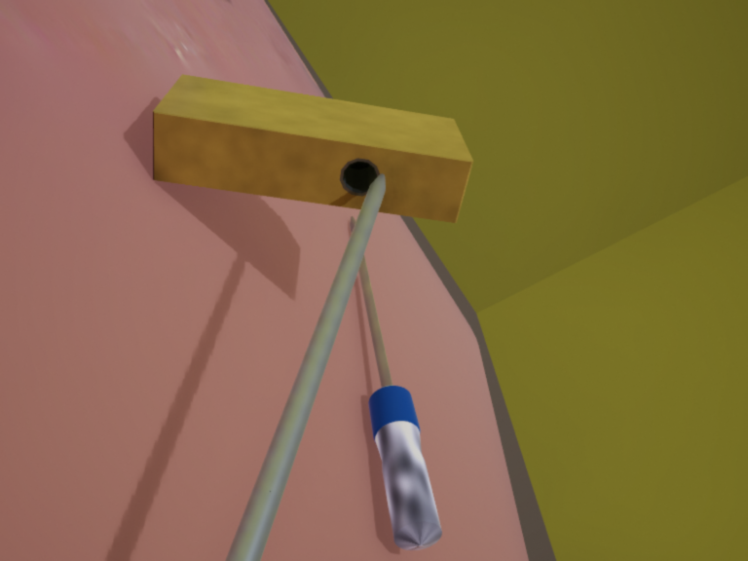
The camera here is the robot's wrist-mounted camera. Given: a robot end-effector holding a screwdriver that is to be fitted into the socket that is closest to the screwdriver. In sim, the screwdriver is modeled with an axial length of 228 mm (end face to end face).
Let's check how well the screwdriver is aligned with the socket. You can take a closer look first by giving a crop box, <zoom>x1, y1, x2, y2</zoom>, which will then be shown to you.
<zoom>290, 130, 440, 280</zoom>
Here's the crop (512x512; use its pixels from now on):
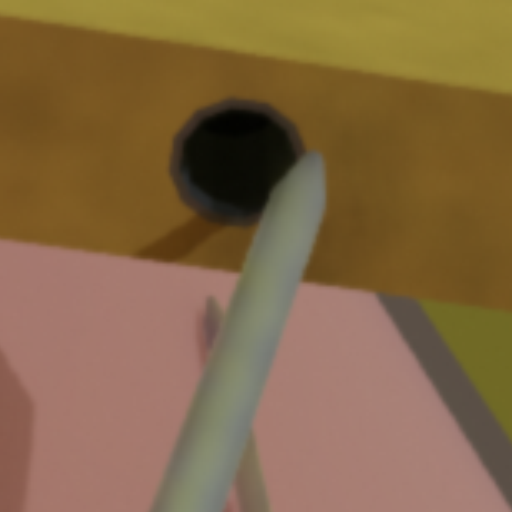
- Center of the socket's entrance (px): [238, 163]
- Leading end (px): [313, 159]
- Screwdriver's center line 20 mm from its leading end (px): [267, 285]
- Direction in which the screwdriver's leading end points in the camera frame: [0.17, -0.57, 0.81]
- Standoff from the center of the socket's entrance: 2.4 mm
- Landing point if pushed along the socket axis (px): [311, 147]
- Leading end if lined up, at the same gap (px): [239, 176]
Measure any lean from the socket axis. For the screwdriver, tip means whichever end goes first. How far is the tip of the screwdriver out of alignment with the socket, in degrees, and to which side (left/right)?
12.4 degrees, right
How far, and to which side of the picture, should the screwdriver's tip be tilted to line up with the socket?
12.4° to the left
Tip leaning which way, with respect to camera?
Toward the camera.
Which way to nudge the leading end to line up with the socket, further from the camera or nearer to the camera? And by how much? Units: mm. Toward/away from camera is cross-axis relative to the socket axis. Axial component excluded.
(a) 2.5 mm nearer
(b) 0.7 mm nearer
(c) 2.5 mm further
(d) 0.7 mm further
d
